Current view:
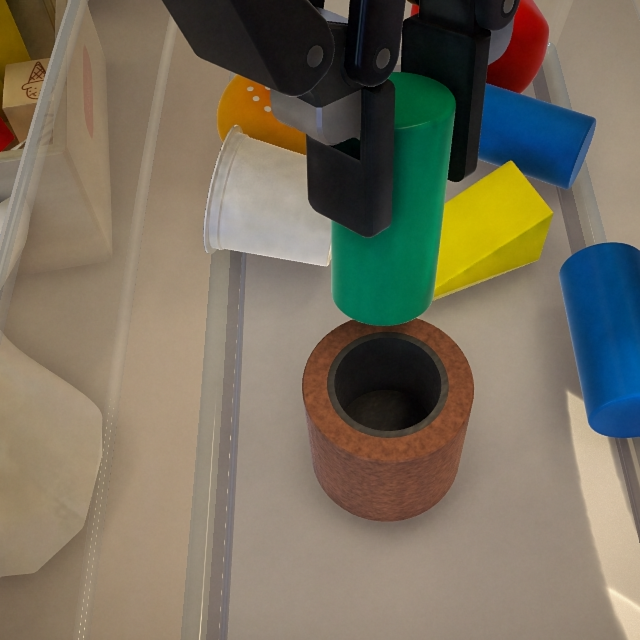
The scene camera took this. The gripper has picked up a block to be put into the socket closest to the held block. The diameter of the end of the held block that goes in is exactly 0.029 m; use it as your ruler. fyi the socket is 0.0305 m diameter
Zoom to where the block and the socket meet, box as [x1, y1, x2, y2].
[250, 190, 550, 490]
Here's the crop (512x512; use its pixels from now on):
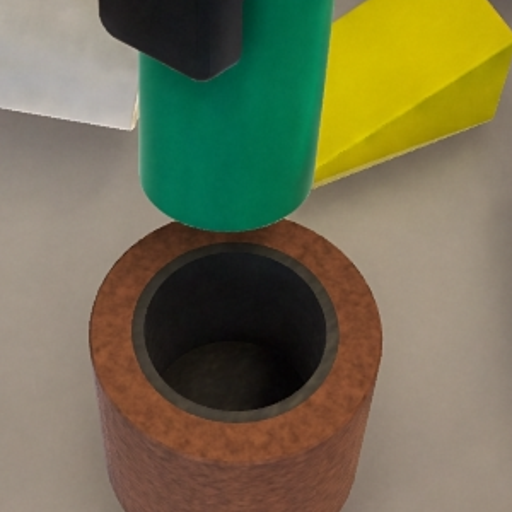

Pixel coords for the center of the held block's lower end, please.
[226, 177]

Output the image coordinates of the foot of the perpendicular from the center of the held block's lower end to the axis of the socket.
[236, 275]

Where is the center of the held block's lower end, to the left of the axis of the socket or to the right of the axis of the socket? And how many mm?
2.1 mm left

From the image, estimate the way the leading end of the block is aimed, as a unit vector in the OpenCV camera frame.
[0.02, 0.75, 0.66]

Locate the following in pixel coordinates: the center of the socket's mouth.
[234, 328]

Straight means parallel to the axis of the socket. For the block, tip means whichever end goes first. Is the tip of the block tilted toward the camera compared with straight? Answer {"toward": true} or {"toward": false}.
{"toward": true}

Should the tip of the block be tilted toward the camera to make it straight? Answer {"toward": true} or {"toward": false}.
{"toward": false}

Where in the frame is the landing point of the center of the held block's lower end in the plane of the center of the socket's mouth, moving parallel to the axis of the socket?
[224, 233]

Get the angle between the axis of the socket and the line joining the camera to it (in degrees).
29.9

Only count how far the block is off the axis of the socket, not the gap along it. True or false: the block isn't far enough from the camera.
False

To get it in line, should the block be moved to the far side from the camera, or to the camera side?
To the camera side, 19.1 mm.

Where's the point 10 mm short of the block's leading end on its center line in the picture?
[228, 128]

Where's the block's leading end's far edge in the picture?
[227, 123]
